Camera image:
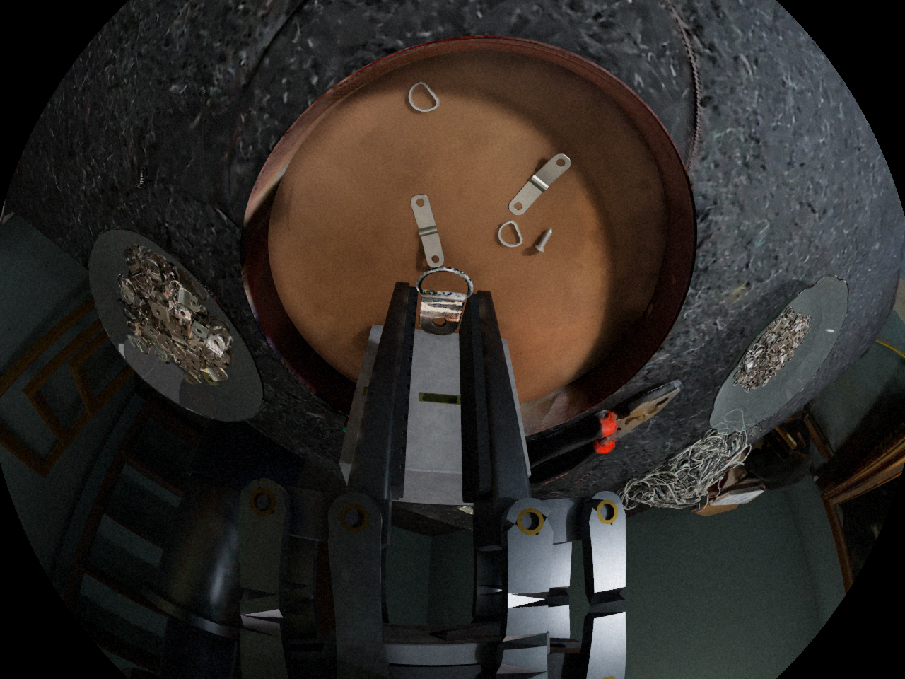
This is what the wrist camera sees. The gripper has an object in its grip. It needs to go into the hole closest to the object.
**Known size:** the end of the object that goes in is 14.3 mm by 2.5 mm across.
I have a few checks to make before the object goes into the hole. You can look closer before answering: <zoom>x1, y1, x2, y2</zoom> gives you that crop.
<zoom>300, 210, 530, 440</zoom>
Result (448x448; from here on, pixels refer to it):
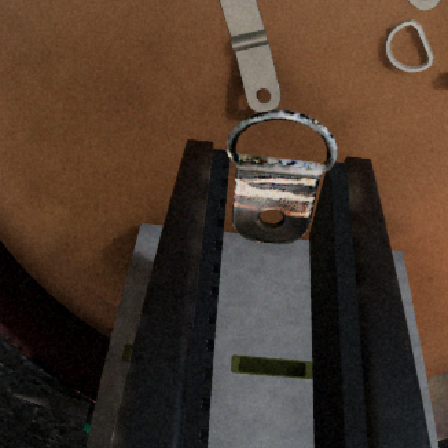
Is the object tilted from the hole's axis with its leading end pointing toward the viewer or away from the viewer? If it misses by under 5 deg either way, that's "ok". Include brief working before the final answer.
If it were straight, the object would be seen about 50° from end-on
It's seen about 42° from end-on
Its back end leans 50 - 42 = 8° toward the viewer, so its leading end points away from the viewer
Answer: Away
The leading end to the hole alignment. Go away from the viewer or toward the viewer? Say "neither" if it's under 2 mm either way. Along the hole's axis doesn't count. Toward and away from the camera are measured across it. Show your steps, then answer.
Leading end at [267, 242], hole at [272, 367]
Gap along the axis ≈ 41.8 mm
Pushed straight in, it lands at [247, 375]
Its miss has a component of 12.9 px toward the viewer
Scale that way ≈ 3.3 px/mm
Offset = 12.9 / 3.3 = 3.9 mm
Answer: Away
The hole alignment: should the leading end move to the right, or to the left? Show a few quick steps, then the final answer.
Leading end at [267, 242], hole at [272, 367]
Gap along the axis ≈ 41.8 mm
Pushed straight in, it lands at [247, 375]
Its miss has a component of 22.9 px to the left
Scale that way ≈ 4.19 px/mm
Offset = 22.9 / 4.19 = 5.5 mm
Answer: Right
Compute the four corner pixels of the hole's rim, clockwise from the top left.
[239, 356], [305, 362], [306, 377], [238, 371]
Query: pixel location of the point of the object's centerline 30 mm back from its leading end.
[287, 114]
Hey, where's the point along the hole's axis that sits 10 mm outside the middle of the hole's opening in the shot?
[277, 340]
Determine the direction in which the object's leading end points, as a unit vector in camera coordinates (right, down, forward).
[-0.14, 0.66, 0.74]
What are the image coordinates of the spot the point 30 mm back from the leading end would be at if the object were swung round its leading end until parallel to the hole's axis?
[289, 101]
